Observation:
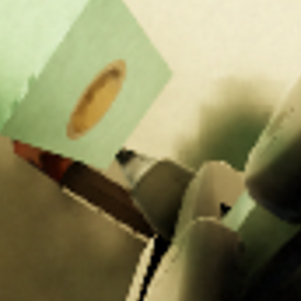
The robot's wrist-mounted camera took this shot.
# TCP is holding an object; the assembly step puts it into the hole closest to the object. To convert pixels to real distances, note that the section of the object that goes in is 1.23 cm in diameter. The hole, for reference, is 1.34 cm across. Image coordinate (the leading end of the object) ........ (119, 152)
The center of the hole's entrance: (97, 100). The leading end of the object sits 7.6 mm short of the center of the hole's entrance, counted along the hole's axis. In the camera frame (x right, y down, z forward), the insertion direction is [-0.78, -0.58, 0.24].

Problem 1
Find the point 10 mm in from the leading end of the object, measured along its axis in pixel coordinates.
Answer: (159, 186)

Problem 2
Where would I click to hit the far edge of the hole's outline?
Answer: (106, 108)

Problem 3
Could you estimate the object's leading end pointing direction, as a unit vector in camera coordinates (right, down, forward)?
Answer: [-0.68, -0.61, 0.40]

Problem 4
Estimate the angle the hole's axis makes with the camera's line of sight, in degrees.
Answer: 71

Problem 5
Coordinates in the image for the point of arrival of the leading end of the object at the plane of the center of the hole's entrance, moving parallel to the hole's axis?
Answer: (87, 129)

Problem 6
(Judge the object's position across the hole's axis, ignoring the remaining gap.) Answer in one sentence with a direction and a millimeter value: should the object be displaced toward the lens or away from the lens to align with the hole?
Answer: It should be displaced 4.3 mm toward the lens.

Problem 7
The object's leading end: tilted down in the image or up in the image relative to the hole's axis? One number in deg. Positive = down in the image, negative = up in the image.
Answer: -4

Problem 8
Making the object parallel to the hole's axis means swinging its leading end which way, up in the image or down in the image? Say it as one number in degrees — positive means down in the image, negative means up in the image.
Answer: 4

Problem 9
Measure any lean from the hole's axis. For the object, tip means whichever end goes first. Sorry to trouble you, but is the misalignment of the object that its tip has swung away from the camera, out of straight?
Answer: Yes
